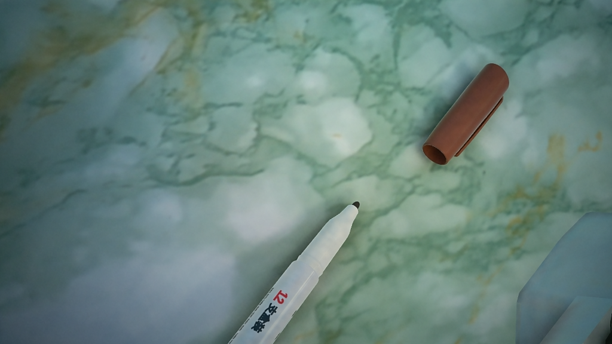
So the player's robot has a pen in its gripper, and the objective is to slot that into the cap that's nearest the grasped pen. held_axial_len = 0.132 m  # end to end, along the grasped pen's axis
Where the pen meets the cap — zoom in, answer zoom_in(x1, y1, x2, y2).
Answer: zoom_in(250, 80, 500, 330)
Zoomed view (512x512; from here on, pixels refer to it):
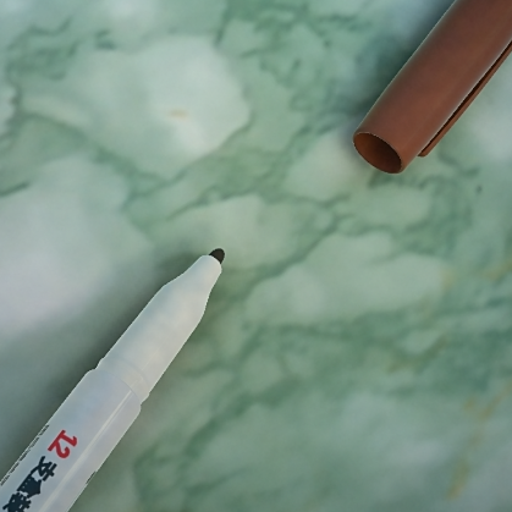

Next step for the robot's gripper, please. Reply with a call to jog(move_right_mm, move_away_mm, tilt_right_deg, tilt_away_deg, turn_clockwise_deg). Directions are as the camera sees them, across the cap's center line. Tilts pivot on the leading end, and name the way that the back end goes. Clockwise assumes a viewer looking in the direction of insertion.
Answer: jog(9.9, 0.0, -2, 13, 0)

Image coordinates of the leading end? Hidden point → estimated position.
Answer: (222, 249)

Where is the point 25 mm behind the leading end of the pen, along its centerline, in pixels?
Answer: (140, 356)

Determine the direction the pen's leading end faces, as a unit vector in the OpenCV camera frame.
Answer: [0.54, -0.64, 0.55]

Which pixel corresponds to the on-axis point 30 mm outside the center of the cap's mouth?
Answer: (275, 280)

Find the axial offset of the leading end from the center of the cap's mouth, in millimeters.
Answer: 31.8

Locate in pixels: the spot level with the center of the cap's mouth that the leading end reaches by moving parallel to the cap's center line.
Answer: (332, 116)

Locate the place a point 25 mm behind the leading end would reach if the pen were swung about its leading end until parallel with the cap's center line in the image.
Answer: (127, 364)

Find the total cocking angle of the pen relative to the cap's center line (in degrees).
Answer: 13
